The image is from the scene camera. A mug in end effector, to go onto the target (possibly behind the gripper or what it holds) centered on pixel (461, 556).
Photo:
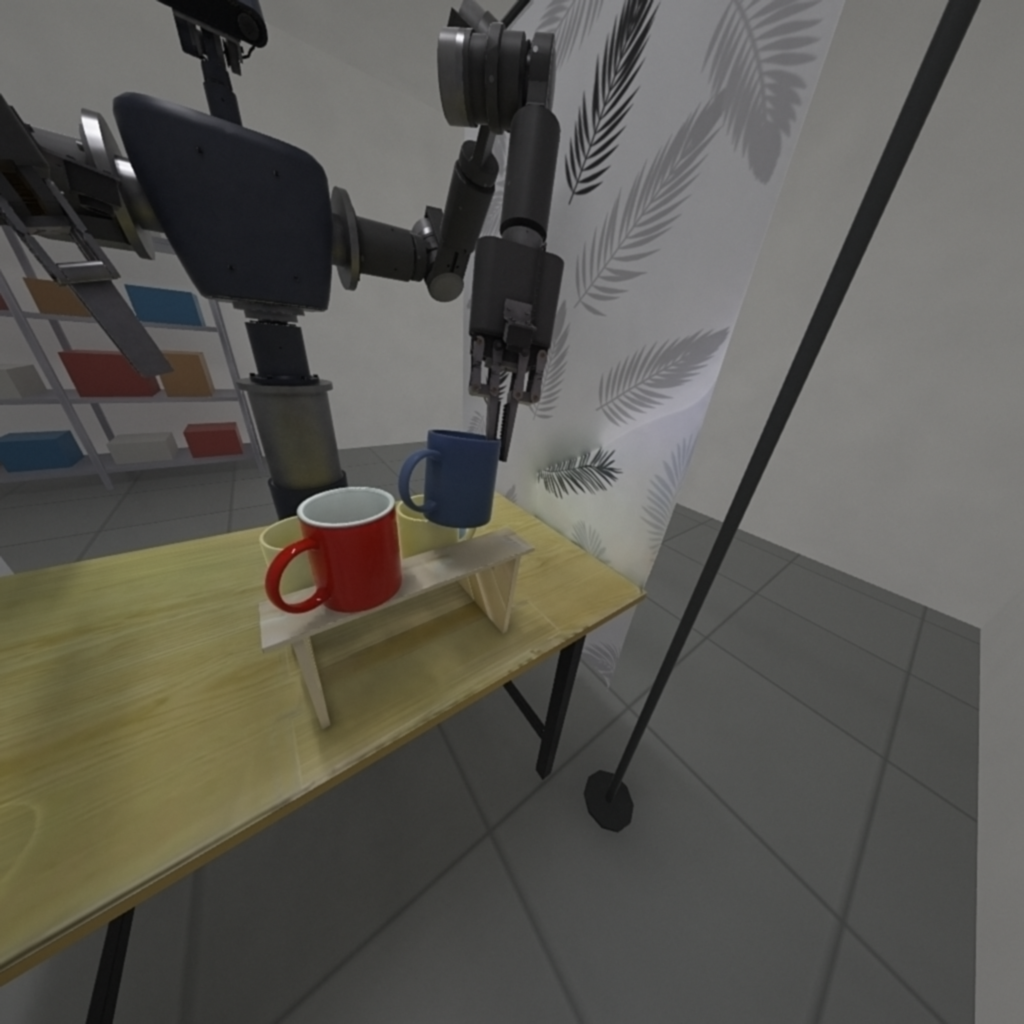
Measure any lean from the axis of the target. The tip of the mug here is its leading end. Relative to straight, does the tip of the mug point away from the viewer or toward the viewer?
toward
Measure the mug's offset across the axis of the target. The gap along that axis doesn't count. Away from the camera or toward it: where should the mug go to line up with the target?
Toward it
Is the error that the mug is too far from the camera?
Yes
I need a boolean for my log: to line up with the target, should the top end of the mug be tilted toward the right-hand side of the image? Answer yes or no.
no
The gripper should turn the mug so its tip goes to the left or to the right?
So the tip goes to the right.
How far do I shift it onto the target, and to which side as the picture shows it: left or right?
5 mm to the right
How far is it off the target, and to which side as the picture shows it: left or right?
5 mm to the left
